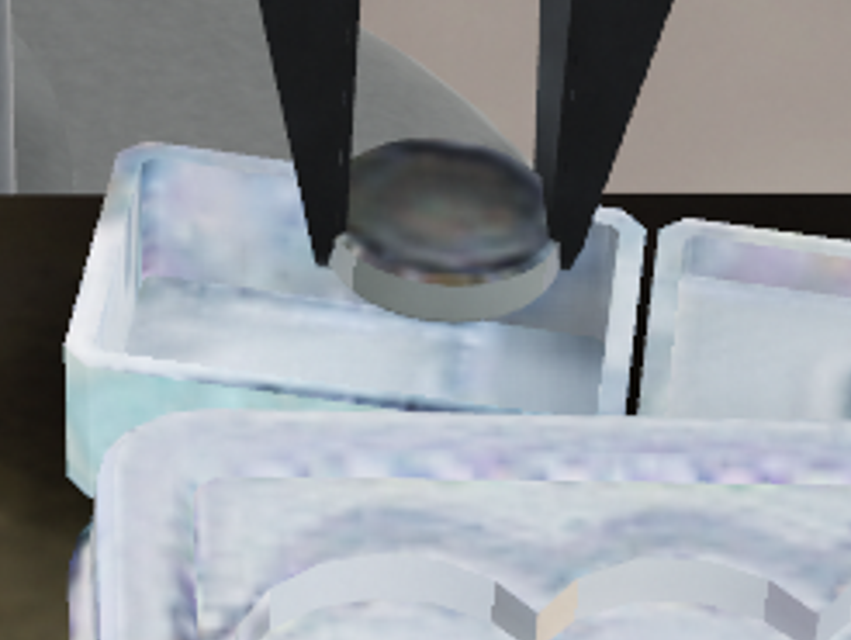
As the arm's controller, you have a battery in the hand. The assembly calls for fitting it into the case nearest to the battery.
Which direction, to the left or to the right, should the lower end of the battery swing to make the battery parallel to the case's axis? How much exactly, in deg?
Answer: 0°
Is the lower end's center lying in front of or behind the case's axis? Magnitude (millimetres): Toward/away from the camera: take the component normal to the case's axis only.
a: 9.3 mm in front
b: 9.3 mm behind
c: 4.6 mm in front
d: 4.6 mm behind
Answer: c
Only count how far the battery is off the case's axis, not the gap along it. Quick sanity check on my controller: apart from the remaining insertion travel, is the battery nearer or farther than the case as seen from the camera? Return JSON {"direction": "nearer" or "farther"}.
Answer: {"direction": "nearer"}
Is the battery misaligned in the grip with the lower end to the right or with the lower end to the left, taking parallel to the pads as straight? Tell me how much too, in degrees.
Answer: 0°
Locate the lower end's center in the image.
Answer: [441, 259]
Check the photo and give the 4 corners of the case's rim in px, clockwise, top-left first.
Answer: [142, 155], [621, 225], [597, 421], [90, 350]
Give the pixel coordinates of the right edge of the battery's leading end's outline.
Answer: [560, 270]
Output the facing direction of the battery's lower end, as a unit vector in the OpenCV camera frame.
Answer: [-0.14, 0.65, 0.74]
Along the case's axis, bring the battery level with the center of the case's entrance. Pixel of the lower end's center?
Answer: [433, 352]
